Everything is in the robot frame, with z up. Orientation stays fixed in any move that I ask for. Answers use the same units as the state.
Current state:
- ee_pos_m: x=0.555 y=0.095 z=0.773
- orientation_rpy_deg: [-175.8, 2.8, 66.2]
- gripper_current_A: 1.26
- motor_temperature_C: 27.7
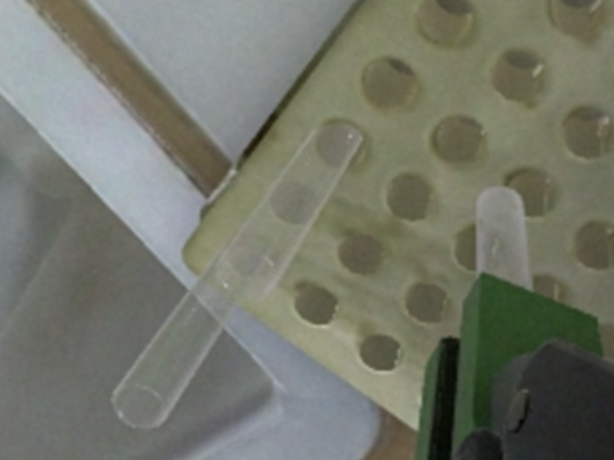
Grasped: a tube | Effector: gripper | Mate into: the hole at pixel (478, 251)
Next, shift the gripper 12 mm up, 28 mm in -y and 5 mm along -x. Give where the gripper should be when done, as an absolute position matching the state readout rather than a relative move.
x=0.550 y=0.067 z=0.785

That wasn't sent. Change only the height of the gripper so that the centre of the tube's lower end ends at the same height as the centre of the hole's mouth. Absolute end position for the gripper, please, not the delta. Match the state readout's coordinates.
x=0.555 y=0.095 z=0.772

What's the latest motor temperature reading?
27.7 C
